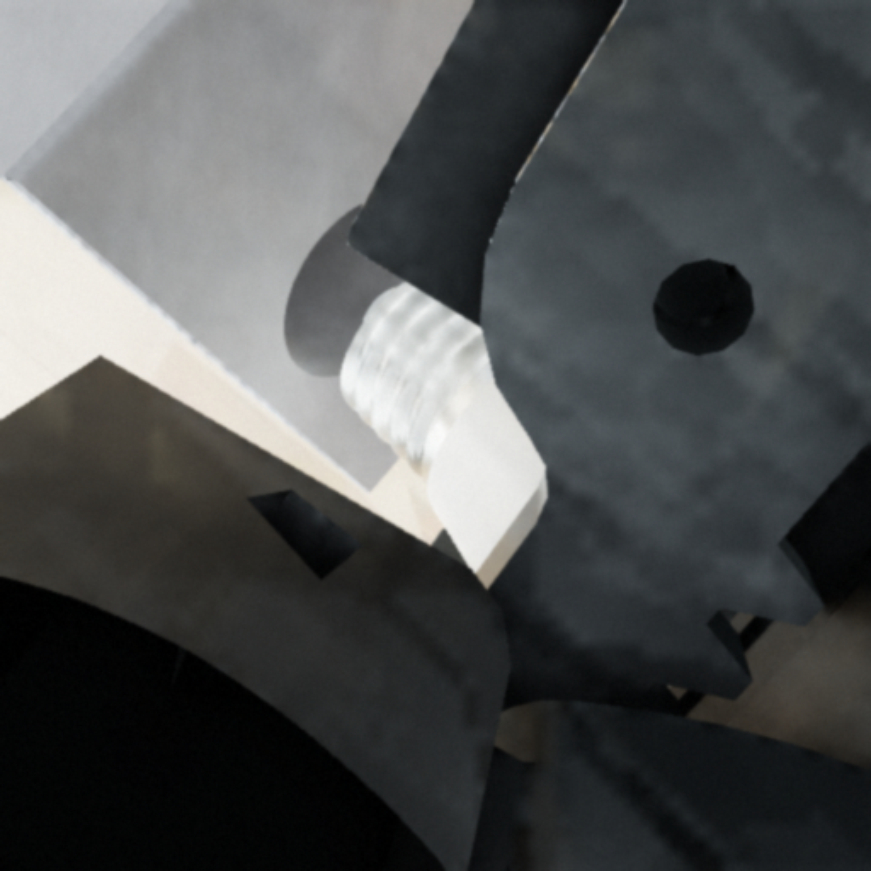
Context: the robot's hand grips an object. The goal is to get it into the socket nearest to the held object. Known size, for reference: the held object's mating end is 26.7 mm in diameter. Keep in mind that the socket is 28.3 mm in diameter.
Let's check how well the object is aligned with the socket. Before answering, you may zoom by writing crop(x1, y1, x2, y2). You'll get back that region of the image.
crop(230, 90, 610, 470)
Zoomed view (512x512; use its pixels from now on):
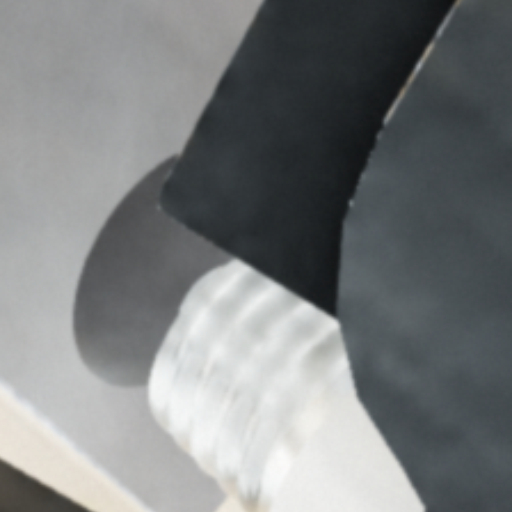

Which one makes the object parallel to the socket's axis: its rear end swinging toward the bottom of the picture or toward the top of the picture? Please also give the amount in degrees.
6 degrees up

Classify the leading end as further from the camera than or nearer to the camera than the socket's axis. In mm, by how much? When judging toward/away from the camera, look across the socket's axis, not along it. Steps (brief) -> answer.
Leading end at (204, 293), socket at (180, 269)
Gap along the axis ≈ 1.0 mm
Pushed straight in, it lands at (197, 289)
Its miss has a component of 25.4 px further from the camera
Scale that way ≈ 5.5 px/mm
Offset = 25.4 / 5.5 = 4.6 mm
=> 4.6 mm further
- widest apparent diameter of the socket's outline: 274 px
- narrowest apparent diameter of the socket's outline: 161 px
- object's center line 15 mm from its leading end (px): (296, 377)
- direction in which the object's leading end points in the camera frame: [-0.65, -0.63, 0.43]
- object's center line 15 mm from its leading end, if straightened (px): (305, 365)
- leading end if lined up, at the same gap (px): (186, 274)
